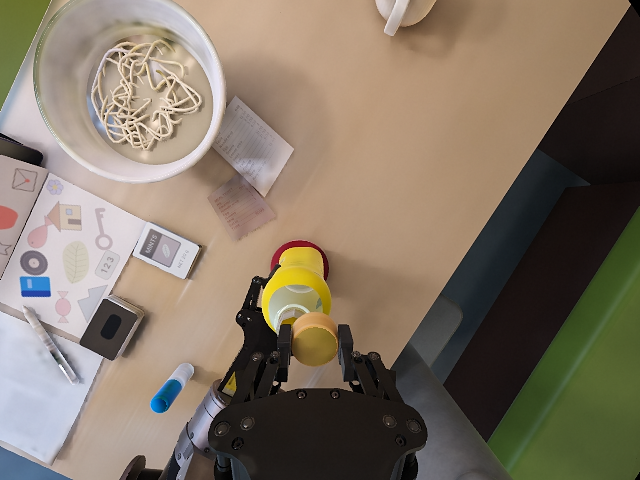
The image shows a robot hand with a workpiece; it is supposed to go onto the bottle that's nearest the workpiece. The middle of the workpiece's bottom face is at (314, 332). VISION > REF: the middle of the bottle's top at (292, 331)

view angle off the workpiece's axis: 32 degrees
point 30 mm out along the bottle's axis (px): (290, 352)
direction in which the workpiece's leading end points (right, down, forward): [-0.05, -0.23, 0.97]
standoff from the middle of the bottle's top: 19 mm
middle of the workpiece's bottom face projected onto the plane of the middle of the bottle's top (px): (313, 321)
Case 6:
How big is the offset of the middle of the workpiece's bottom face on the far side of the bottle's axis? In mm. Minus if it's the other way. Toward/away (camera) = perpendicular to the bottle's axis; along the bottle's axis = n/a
-9
